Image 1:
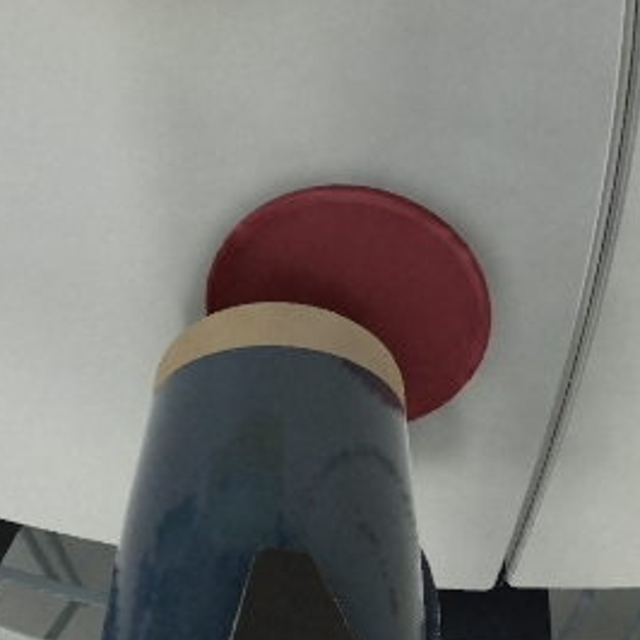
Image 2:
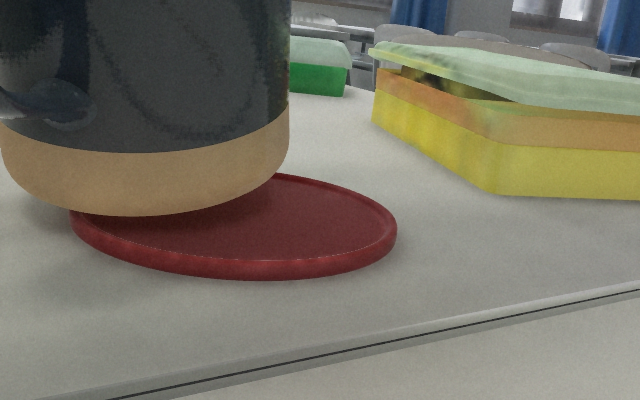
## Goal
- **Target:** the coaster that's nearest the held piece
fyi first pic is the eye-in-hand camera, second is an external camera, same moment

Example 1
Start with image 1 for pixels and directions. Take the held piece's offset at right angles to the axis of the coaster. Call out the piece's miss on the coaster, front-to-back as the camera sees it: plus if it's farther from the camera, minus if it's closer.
+22.2 mm
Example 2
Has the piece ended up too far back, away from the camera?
Yes
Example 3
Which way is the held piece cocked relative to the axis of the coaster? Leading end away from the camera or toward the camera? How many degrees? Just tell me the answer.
Toward, 7°
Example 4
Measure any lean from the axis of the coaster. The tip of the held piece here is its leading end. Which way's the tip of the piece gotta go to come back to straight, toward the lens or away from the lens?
Away
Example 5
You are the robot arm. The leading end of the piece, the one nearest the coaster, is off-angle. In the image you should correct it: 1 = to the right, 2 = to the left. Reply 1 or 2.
1
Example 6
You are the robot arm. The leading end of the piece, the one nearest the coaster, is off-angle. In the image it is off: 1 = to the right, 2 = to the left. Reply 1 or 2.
2
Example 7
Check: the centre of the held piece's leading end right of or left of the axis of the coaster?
Left
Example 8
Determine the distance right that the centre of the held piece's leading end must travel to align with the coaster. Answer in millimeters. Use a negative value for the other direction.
15.4
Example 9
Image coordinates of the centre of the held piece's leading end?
(279,385)
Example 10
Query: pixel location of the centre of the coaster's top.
(345,326)
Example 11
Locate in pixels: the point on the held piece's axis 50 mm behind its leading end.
(271,526)
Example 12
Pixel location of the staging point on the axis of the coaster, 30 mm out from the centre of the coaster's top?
(332,390)
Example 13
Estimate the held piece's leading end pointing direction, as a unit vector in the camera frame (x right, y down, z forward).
[0.05, -0.69, 0.72]
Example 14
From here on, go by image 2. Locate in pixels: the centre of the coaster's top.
(238,204)
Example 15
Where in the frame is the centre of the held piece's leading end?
(152,158)
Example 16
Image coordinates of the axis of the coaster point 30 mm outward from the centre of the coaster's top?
(246,98)
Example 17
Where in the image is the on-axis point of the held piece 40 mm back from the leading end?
(141,17)
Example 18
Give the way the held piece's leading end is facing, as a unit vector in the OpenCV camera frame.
[-0.04, 0.89, 0.46]
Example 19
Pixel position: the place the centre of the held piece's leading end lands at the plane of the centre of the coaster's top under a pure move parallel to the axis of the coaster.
(151,189)
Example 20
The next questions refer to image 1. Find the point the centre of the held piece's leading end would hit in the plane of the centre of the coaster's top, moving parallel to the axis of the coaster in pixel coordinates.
(284,367)
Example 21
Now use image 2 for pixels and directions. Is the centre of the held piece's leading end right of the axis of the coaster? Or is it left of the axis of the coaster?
Left
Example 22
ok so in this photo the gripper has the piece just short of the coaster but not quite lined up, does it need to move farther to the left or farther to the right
farther to the right
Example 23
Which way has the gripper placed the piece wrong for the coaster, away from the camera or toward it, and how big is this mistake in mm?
Away from the camera, 11.2 mm.
